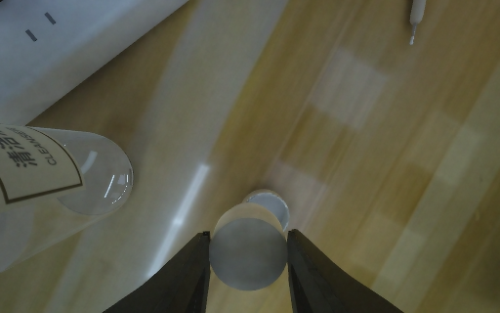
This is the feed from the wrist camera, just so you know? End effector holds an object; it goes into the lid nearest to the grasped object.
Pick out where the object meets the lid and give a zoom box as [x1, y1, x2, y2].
[170, 140, 340, 310]
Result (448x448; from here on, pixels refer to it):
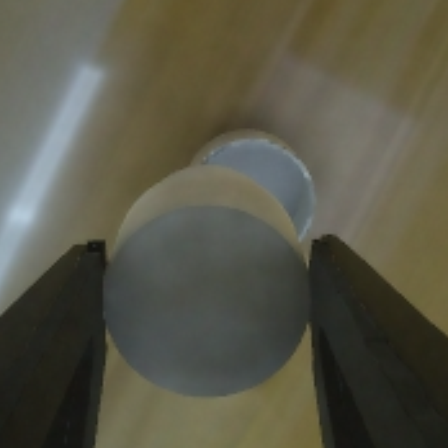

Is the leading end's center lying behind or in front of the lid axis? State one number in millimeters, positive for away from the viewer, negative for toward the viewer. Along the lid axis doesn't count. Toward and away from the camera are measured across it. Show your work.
Leading end at [207, 233], lid at [250, 204]
Gap along the axis ≈ 27.1 mm
Pushed straight in, it lands at [200, 187]
Its miss has a component of 30.4 px toward the viewer
Scale that way ≈ 3.83 px/mm
Offset = 30.4 / 3.83 = 7.9 mm
So: -7.9

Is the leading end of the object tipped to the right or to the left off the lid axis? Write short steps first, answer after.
Leading end at [207, 233]
20 mm back along its center line: [207, 290]
If it were straight, that would be at [216, 285]
The difference has a component of 10.2 px to the left
At about 6.07 px/mm, that's 10.2 / 6.07 = 1.7 mm
Its rear end leans asin(1.7 / 20) = 5° that way, so its leading end points to the right
So: right

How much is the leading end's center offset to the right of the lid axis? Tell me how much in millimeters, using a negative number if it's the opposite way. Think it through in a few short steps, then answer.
Leading end at [207, 233], lid at [250, 204]
Gap along the axis ≈ 27.1 mm
Pushed straight in, it lands at [200, 187]
Its miss has a component of 43.8 px to the left
Scale that way ≈ 3.98 px/mm
Offset = 43.8 / 3.98 = 11.0 mm
So: -11.0

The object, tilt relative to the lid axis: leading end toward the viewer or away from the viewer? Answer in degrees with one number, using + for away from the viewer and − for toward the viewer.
-1

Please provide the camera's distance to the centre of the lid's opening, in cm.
14.5 cm

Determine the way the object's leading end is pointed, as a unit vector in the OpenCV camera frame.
[0.00, -0.13, 0.99]
